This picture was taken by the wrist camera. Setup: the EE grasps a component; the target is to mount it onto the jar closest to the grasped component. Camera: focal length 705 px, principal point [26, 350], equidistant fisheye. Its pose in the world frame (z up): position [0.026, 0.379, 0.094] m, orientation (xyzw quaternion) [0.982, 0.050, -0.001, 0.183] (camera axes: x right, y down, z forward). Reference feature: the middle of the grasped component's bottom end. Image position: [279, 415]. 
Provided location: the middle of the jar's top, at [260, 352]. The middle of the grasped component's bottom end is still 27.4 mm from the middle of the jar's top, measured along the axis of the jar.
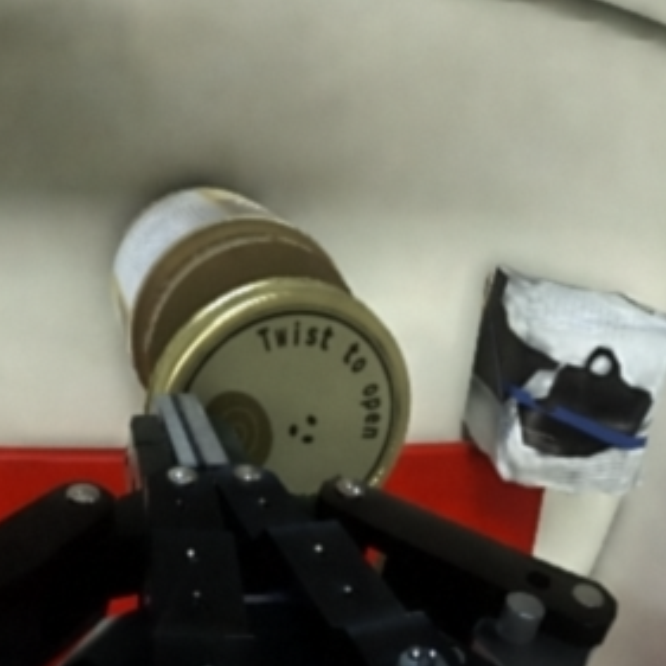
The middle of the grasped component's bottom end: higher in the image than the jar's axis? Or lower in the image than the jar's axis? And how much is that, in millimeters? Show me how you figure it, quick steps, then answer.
Leading end at [279, 415], jar at [260, 352]
Gap along the axis ≈ 27.4 mm
Pushed straight on, it lands at [251, 374]
Its miss has a component of 22.4 px down in the image
Scale that way ≈ 3.18 px/mm
Offset = 22.4 / 3.18 = 7.0 mm
So: 7.0 mm lower
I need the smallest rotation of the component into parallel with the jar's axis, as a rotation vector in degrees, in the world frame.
[5, 0, 0]
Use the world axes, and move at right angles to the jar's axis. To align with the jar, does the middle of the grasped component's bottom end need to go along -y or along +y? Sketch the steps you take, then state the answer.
Move right ≈ 1.9 mm, along [1.00, 0.10, 0.00]
Move down in the image ≈ -7.0 mm, along [0.10, -1.00, 0.00]
y: 1.9 × 0.1 + -7.0 × -1.0 = 7.2 mm
So: +y
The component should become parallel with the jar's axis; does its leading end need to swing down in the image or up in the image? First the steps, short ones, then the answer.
Leading end at [279, 415]
10 mm back along its center line: [291, 429]
If it were straight, that would be at [290, 433]
The difference has a component of 3.4 px up in the image
At about 3.63 px/mm, that's 3.4 / 3.63 = 0.9 mm
Its tail end leans asin(0.9 / 10) = 5° that way, so its leading end points down in the image
So: Up
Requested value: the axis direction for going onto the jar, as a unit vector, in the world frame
[0.00, 0.00, -1.00]
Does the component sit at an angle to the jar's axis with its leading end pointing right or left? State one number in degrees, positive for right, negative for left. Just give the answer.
-1
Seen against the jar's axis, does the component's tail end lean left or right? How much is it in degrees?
1° right
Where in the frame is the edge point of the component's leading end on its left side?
[142, 417]
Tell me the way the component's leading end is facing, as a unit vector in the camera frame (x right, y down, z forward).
[0.01, -0.27, 0.96]
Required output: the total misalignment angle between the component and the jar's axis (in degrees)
5
